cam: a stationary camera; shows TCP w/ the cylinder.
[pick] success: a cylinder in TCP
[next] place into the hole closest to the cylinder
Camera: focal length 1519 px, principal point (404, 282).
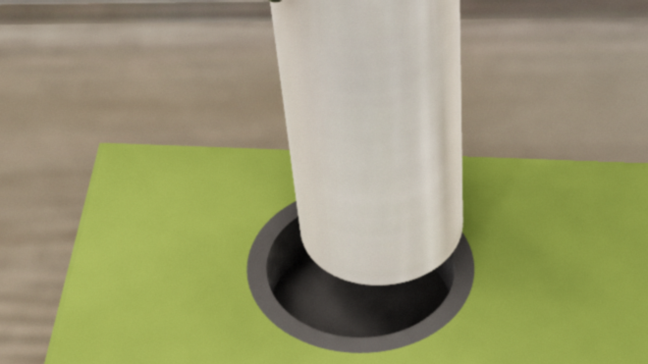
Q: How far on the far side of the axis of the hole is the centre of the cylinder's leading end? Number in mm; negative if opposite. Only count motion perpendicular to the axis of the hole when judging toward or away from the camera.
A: 5.8
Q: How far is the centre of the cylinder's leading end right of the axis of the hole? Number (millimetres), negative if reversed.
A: 3.7
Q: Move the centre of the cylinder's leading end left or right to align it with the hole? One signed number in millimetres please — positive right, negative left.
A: -3.7
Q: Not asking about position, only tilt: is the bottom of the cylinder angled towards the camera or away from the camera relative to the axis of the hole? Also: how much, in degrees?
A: Away, 1°
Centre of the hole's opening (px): (360, 265)
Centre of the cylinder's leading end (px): (381, 224)
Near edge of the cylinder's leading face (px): (381, 285)
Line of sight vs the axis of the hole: 43°
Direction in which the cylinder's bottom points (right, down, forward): [0.04, 0.66, 0.75]
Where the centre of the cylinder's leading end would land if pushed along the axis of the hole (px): (381, 241)
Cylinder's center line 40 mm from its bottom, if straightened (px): (383, 49)
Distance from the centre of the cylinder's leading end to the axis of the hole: 6.9 mm
